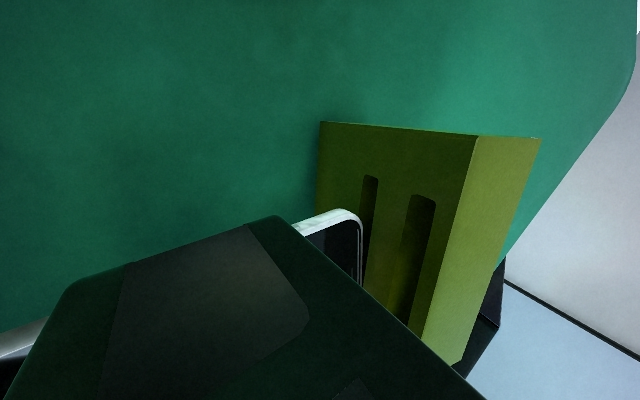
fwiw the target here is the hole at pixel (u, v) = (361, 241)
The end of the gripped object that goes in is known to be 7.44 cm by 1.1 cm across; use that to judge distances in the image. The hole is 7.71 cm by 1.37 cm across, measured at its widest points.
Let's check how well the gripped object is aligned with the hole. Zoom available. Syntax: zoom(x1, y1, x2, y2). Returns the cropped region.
zoom(210, 70, 530, 390)
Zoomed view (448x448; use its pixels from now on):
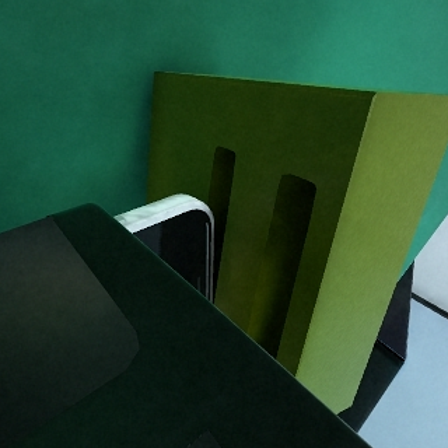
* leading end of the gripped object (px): (206, 272)
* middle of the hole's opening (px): (212, 239)
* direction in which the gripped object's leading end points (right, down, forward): [0.83, -0.27, 0.48]
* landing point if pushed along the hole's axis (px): (218, 269)
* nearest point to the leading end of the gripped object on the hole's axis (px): (200, 242)
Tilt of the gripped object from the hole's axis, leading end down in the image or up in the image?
up
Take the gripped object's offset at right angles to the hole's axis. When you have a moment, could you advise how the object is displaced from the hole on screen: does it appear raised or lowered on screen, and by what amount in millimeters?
Lowered, 12 mm
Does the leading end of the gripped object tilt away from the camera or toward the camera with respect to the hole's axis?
away
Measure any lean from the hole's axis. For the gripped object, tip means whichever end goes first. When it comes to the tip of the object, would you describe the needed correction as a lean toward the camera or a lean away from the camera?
Toward
